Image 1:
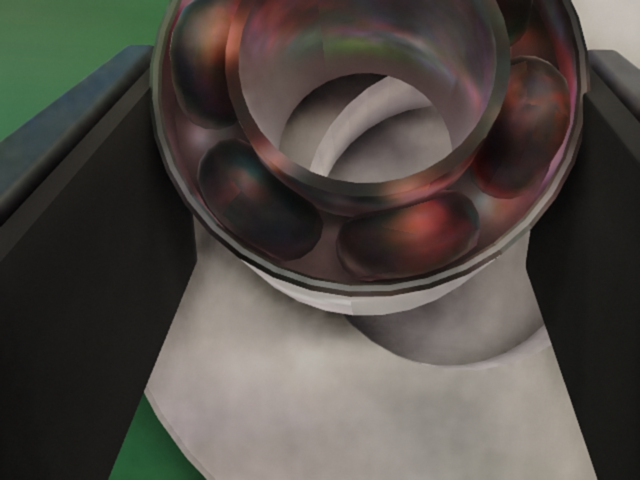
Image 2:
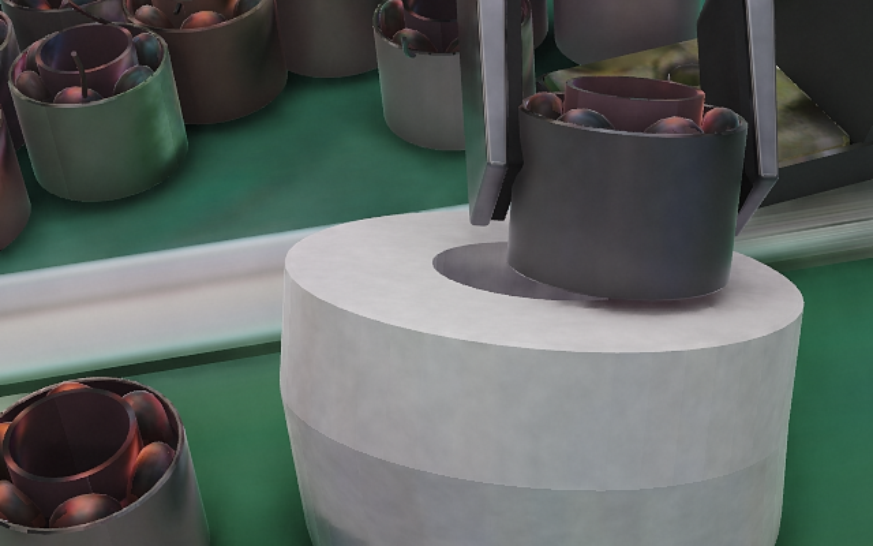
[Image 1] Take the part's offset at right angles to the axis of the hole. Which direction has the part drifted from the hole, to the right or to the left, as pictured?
It has drifted to the left.
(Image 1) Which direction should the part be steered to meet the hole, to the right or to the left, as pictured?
It should be steered to the right.
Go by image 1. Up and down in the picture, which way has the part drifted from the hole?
Up
